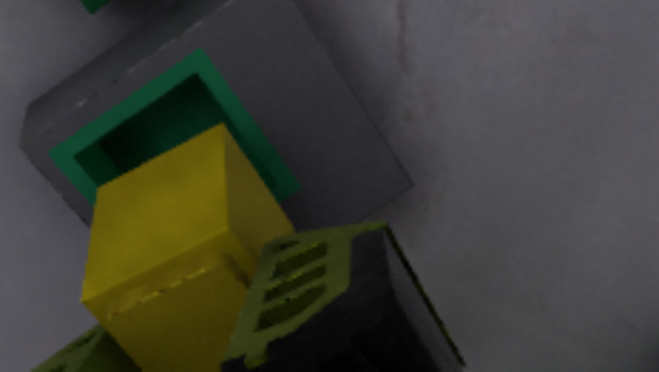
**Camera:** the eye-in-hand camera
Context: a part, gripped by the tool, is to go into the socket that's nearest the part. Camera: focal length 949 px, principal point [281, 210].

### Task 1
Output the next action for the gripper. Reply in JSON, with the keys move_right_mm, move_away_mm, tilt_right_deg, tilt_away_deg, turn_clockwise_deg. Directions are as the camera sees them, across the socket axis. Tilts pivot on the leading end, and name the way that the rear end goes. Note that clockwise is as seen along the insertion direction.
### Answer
{"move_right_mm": -3.1, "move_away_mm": -0.7, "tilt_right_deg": 5, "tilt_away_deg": -8, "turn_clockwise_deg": -3}
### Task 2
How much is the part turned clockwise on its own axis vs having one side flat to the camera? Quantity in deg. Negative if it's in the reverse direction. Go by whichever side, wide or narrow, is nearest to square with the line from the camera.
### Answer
-31
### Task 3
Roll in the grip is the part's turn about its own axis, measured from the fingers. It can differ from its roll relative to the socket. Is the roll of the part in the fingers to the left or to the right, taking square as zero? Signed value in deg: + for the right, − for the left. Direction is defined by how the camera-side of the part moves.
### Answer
-1
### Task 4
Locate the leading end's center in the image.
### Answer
[197, 207]
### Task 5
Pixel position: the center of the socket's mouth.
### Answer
[178, 171]
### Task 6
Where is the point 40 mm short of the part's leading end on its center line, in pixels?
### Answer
[198, 326]
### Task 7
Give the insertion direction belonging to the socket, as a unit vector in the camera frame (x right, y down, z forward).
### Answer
[-0.15, -0.43, 0.89]
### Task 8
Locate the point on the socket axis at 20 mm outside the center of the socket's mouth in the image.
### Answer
[183, 206]
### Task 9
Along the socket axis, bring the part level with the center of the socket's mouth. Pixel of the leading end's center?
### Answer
[191, 171]
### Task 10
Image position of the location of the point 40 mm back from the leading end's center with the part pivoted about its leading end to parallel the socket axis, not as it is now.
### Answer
[213, 301]
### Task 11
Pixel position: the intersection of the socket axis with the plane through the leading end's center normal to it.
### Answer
[183, 207]
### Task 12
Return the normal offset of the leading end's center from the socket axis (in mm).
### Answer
3.2 mm
